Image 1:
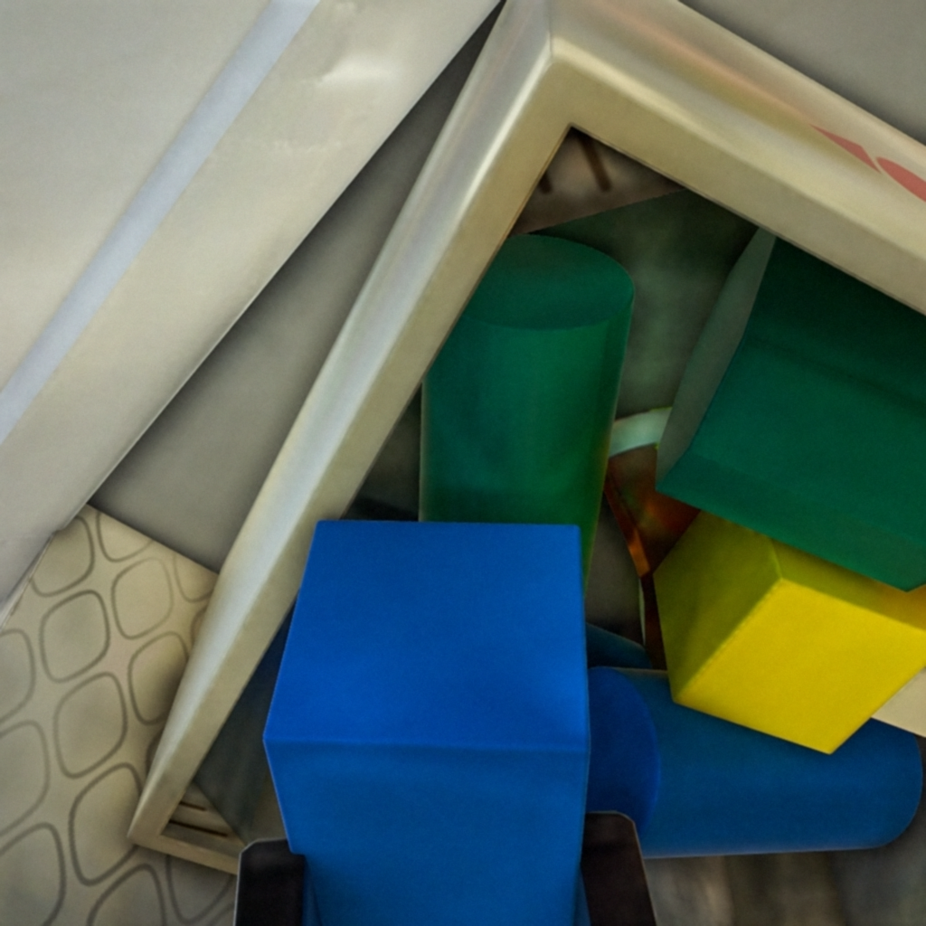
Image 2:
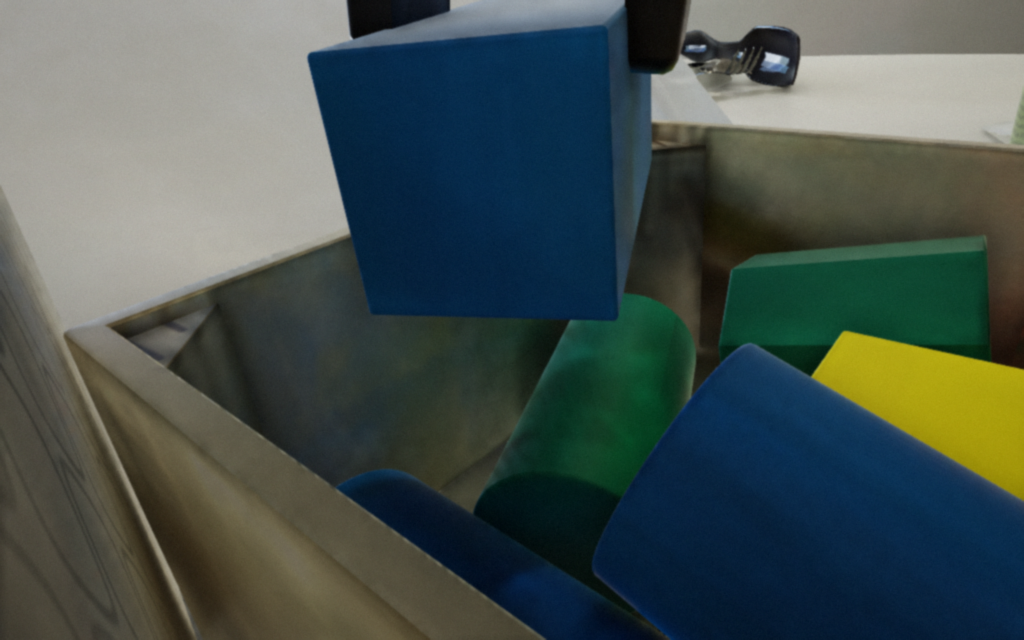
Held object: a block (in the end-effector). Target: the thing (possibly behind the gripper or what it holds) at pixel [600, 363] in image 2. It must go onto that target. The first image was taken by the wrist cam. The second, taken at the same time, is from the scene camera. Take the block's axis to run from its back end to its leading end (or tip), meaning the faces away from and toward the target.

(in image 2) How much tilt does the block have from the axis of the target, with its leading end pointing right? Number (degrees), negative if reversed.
1
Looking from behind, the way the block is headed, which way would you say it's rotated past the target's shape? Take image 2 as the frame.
Counterclockwise.
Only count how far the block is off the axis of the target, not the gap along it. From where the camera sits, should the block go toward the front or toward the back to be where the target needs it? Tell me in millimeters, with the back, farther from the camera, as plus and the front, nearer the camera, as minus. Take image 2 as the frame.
+5.4 mm
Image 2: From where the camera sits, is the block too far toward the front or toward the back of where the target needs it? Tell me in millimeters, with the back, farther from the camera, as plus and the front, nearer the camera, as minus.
-5.4 mm
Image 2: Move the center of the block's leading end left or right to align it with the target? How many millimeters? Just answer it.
right, 8.5 mm
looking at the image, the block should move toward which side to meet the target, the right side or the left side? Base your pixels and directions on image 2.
the right side
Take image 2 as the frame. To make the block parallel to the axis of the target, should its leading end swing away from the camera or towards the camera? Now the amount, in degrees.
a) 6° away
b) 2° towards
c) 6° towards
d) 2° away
b
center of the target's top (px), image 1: [513, 507]
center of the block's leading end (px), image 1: [455, 689]
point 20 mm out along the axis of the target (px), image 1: [513, 605]
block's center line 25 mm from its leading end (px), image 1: [441, 874]
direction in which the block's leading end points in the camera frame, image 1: [0.06, -0.63, 0.77]
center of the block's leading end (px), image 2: [540, 222]
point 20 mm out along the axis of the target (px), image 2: [597, 257]
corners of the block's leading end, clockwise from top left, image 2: [497, 167], [652, 161], [618, 323], [368, 316]
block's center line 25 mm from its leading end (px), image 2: [523, 42]
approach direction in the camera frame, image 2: [0.09, 0.89, 0.46]
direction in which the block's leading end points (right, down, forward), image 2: [0.11, 0.87, 0.48]
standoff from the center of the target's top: 28.4 mm
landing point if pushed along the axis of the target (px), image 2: [551, 382]
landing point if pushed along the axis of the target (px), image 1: [464, 541]
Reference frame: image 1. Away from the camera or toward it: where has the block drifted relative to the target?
Away from it
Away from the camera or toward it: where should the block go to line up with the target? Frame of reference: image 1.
Toward it
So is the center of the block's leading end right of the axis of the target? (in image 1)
no
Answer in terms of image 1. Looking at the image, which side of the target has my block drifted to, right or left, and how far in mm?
Left, 7.1 mm
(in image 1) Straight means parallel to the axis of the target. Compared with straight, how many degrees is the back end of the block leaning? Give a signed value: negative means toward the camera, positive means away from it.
+2°
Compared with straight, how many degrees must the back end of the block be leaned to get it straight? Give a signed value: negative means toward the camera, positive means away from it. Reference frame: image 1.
-2°
